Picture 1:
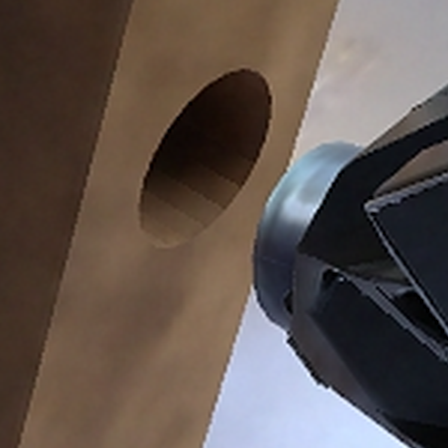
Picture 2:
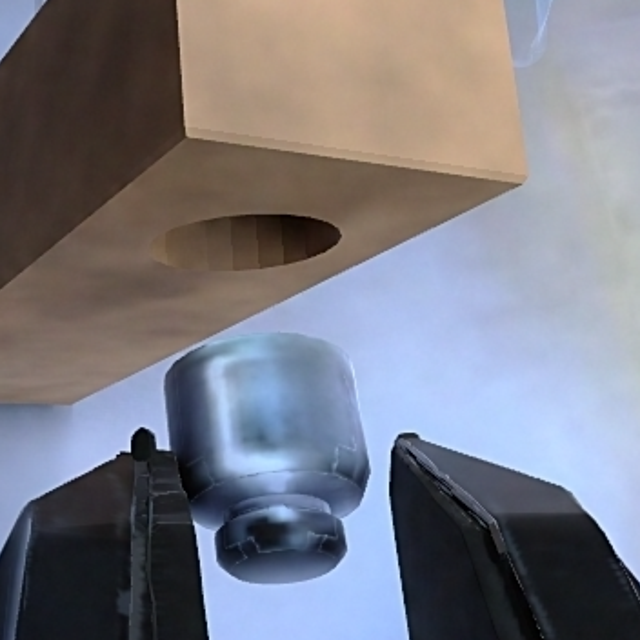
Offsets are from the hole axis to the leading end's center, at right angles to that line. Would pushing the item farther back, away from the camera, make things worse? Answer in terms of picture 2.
Yes
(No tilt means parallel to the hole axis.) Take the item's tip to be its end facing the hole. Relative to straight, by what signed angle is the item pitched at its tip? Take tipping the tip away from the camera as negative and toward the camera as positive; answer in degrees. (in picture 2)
-17°
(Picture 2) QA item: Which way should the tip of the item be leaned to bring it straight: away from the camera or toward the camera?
The tip should be leaned 17° toward the camera.
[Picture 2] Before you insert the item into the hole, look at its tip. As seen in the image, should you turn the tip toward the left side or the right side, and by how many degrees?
The right side, 3 degrees
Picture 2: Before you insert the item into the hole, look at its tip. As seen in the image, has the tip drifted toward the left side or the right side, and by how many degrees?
The left side, 3 degrees
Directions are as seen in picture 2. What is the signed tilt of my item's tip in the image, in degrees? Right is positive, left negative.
-3°
